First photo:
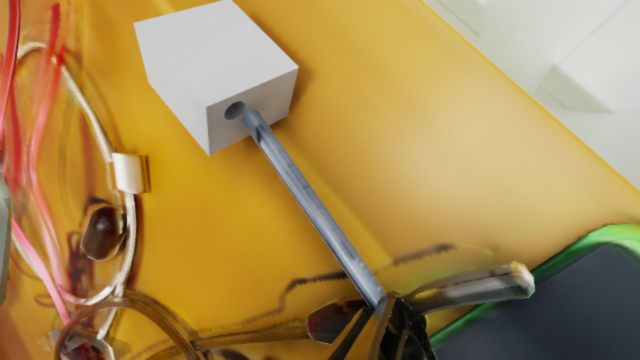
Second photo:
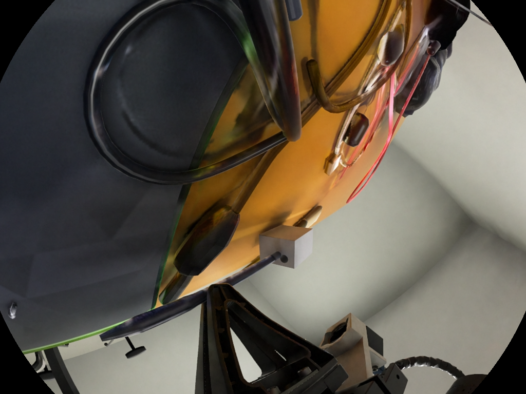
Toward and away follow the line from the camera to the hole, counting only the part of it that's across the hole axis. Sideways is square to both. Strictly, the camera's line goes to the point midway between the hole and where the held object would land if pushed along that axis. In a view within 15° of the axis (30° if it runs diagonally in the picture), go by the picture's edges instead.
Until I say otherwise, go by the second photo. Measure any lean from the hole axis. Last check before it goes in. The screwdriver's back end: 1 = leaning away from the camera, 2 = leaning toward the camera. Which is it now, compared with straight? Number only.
2
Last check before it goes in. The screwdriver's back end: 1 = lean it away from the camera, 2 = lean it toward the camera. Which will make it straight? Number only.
1
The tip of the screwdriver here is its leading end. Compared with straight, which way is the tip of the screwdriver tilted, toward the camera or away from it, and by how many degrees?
Away from the camera, 7°
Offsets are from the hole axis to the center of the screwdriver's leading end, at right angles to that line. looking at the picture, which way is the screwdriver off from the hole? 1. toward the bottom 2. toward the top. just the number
2
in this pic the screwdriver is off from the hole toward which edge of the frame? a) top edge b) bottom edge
a
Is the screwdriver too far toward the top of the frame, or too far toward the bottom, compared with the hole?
Too far toward the top
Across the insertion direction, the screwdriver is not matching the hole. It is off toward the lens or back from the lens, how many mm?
Back from the lens, 1.4 mm.
